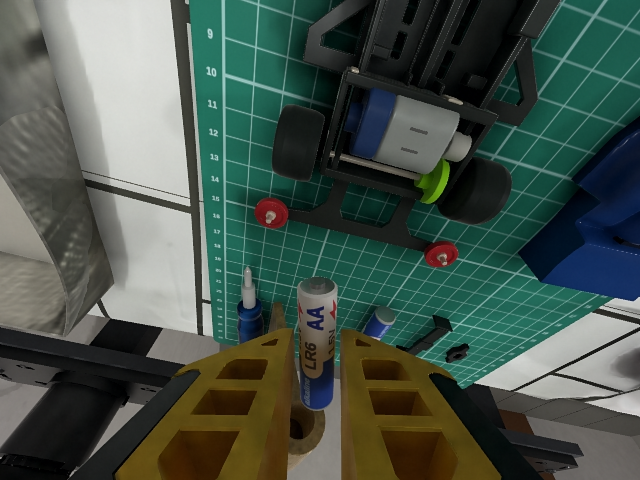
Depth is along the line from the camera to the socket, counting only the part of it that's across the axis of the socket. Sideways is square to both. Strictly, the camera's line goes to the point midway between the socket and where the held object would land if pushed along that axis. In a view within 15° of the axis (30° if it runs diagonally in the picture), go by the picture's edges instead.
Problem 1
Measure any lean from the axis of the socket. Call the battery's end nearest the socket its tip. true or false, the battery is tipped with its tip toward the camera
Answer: true

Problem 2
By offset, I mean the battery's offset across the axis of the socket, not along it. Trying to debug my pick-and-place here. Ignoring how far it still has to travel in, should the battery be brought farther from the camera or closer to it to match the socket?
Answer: Closer

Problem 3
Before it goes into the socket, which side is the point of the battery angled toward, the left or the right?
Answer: It's angled toward the right.

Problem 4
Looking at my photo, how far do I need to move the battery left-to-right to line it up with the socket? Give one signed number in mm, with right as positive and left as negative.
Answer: -1.3 mm

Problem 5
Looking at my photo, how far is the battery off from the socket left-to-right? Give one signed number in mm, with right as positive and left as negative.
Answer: +1.3 mm

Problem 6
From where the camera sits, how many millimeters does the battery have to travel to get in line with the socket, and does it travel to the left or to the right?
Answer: 1.3 mm, to the left
